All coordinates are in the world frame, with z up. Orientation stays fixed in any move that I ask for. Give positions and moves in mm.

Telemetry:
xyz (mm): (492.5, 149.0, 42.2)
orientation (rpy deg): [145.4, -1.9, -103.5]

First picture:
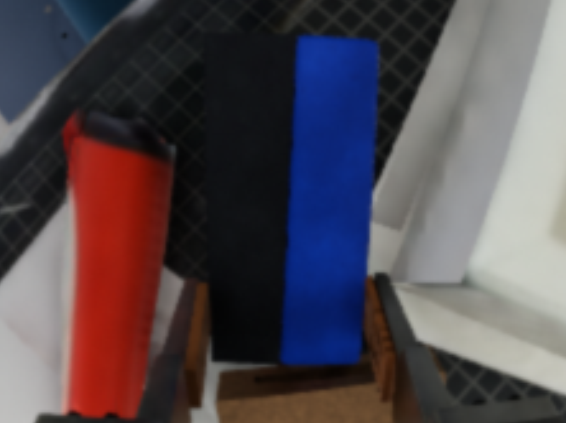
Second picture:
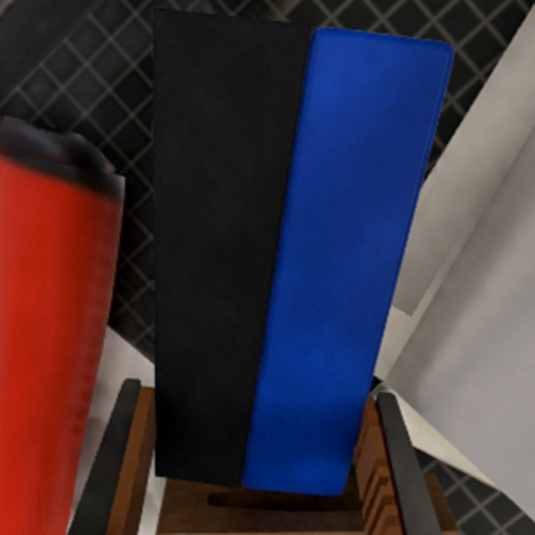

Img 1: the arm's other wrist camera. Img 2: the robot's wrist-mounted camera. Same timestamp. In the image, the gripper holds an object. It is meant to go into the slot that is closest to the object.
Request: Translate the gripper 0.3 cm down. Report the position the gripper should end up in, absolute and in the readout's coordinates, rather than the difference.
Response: (492.5, 149.0, 39.2)
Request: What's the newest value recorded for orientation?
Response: [145.4, -1.9, -103.5]
